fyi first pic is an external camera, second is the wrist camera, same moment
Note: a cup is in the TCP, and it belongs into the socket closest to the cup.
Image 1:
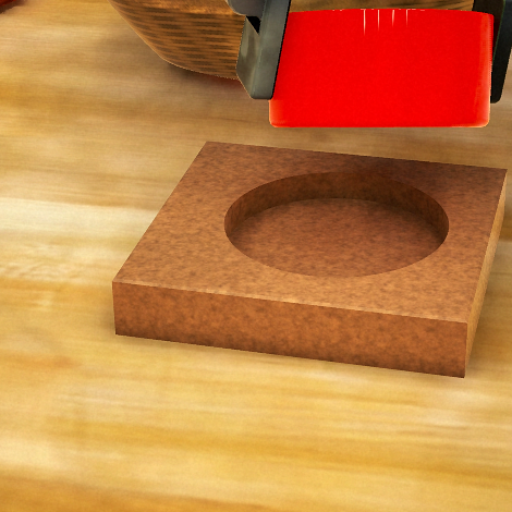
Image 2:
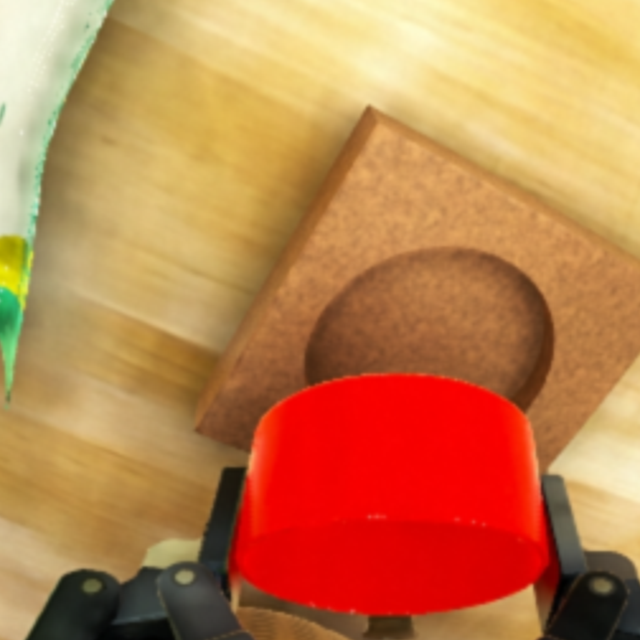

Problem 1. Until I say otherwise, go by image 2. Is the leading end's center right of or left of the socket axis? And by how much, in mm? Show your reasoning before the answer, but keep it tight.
Leading end at x=393, y=444, socket at x=432, y=364
Gap along the axis ≈ 29.7 mm
Pushed straight in, it lands at x=378, y=379
Its miss has a component of 56.4 px left
Scale that way ≈ 3.51 px/mm
Offset = 56.4 / 3.51 = 16.1 mm
=> Left, 16.1 mm
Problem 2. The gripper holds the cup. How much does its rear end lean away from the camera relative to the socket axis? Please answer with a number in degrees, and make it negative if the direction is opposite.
21
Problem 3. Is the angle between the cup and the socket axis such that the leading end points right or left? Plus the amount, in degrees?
Right, 13°
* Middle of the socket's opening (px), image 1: x=336, y=221
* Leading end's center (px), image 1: x=378, y=127
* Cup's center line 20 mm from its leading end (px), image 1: x=379, y=64
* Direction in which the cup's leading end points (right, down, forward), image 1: [0.00, 1.00, 0.09]
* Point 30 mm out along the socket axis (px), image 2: x=454, y=428
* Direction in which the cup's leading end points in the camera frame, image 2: [0.07, -0.71, 0.70]
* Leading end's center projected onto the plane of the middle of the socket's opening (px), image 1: x=376, y=209
